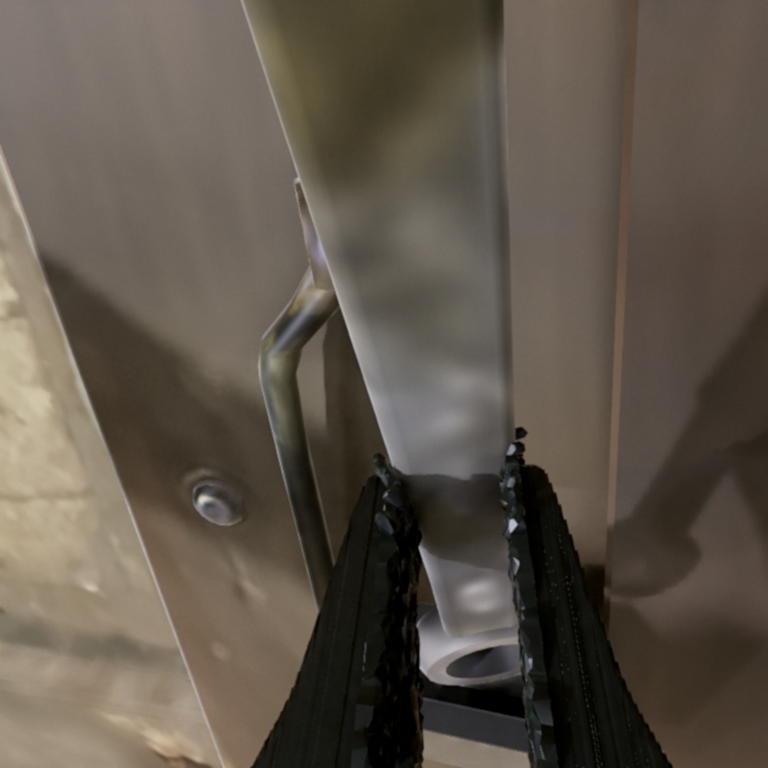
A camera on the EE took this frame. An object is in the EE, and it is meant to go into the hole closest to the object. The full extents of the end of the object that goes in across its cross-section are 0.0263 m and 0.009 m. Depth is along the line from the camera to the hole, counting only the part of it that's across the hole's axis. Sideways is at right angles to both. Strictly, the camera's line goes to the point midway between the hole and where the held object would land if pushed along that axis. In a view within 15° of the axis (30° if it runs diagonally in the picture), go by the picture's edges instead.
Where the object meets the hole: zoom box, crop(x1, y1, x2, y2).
crop(330, 378, 720, 768)
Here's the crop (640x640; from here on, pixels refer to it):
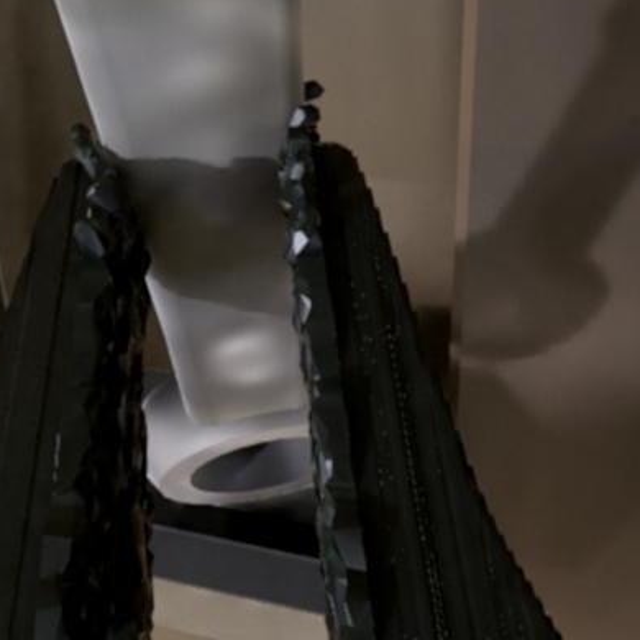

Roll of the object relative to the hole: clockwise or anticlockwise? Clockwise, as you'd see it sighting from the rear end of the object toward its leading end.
anticlockwise

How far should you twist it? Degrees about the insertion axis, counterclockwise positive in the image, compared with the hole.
-24

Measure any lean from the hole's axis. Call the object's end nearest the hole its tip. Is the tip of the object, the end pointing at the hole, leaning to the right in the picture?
No

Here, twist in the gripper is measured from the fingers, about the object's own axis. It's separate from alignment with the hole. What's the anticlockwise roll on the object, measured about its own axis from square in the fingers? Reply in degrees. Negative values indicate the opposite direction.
11
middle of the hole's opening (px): (241, 503)
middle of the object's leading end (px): (262, 461)
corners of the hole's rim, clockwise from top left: (151, 447), (350, 486), (338, 563), (134, 520)
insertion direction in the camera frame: [0.21, 0.52, 0.83]
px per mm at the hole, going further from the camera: 7.7
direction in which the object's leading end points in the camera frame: [0.15, 0.55, 0.82]
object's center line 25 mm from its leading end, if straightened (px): (235, 396)
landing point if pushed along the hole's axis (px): (278, 501)
